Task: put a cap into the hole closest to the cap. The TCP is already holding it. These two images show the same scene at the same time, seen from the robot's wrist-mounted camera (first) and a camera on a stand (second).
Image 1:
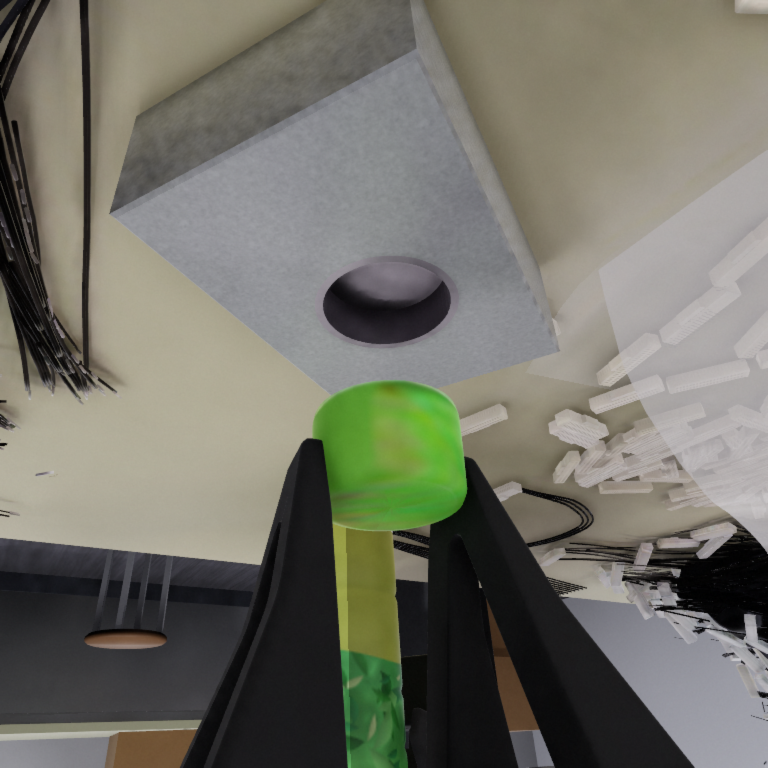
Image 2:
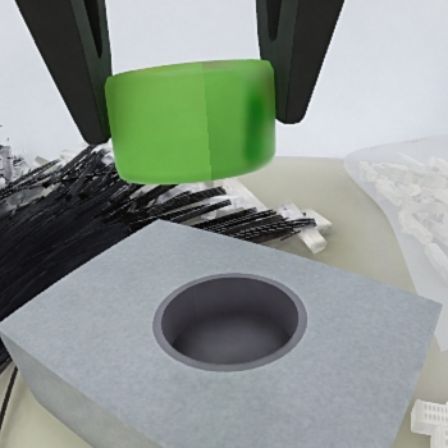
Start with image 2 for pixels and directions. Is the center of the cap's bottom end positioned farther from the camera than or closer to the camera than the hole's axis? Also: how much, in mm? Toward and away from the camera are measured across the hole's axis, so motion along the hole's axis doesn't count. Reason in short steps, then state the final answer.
Image 2: leading end at (196, 161), hole at (229, 314)
Image 1: leading end at (385, 419), hole at (387, 306)
Let g be the gap along the axis, d the offset away from image 2's camera, and s the offset to the right in image 2
s ≈ -4.3 mm
In image 2 it looks 29.8 mm out along the axis: 0.78 g + 0.62 d + 0.02 s = 29.8
In image 1 it looks 23.1 mm out along the axis: 0.78 g - 0.56 d + 0.28 s = 23.1
Solving: g = 34.6 mm, d = 4.7 mm
So: Farther, 4.7 mm
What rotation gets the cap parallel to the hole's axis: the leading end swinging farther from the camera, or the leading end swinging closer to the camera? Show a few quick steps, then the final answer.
If it were straight, the cap would be seen about 75° from end-on
It's seen about 77° from end-on
Its rear end leans 77 - 75 = 2° farther from the camera, so its leading end points closer to the camera
So: Farther
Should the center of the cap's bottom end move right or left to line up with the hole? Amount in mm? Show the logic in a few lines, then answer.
Leading end at (196, 161), hole at (229, 314)
Gap along the axis ≈ 34.6 mm
Pushed straight in, it lands at (210, 304)
Its miss has a component of 18.4 px left
Scale that way ≈ 4.32 px/mm
Offset = 18.4 / 4.32 = 4.3 mm
So: Right, 4.3 mm
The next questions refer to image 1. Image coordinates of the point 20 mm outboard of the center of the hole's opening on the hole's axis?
(391, 375)
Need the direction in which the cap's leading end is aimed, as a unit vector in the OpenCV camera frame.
[-0.05, -0.83, 0.55]
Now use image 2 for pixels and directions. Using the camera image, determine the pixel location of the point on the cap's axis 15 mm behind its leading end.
(189, 84)
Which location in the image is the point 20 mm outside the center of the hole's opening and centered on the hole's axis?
(224, 235)
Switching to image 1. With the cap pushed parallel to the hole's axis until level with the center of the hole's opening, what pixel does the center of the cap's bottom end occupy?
(378, 291)
